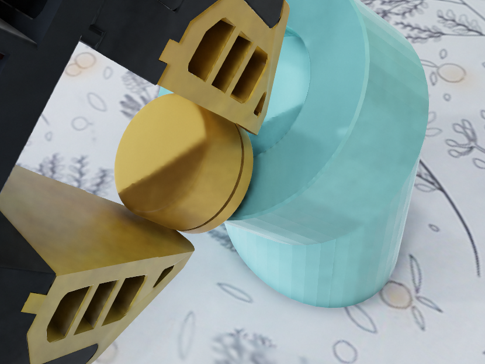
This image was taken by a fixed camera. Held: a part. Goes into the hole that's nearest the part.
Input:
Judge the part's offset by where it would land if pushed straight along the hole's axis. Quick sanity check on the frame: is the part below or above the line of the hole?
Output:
Below
